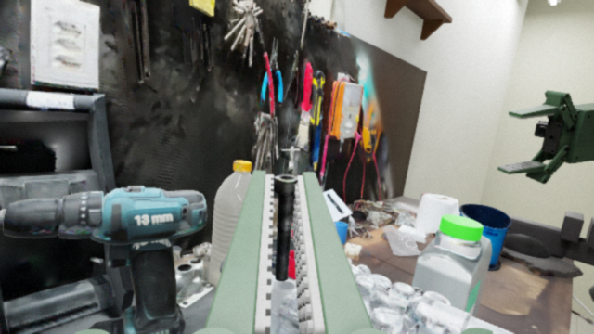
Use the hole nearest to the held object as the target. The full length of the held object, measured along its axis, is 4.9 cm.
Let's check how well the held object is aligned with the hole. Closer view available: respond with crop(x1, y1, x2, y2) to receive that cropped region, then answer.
crop(250, 200, 350, 300)
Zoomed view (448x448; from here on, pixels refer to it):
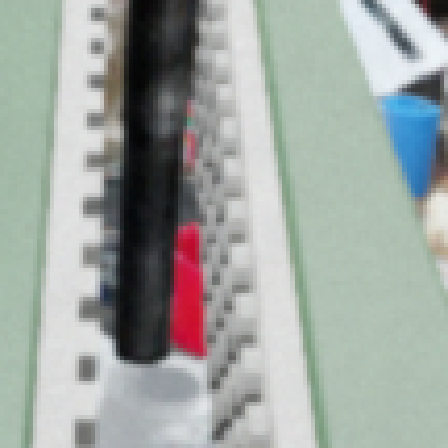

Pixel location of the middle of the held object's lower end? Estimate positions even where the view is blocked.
(141, 357)

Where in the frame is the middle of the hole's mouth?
(165, 382)

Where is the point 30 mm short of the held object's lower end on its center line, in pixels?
(156, 93)

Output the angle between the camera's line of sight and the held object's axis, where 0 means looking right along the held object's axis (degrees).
47°

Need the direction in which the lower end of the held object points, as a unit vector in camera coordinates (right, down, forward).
[-0.06, 0.91, 0.42]

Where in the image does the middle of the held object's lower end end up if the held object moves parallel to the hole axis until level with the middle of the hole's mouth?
(140, 368)

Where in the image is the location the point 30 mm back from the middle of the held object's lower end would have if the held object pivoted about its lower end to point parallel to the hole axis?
(181, 58)

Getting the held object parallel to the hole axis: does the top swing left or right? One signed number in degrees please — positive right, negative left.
+3

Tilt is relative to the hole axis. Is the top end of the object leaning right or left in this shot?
Left.

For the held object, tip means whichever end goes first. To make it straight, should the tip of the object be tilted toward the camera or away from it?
The tip should be tilted 15° toward the camera.

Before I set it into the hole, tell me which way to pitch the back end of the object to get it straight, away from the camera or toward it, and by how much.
Away from the camera by 15°

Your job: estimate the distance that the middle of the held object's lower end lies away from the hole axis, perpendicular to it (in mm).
3.2 mm
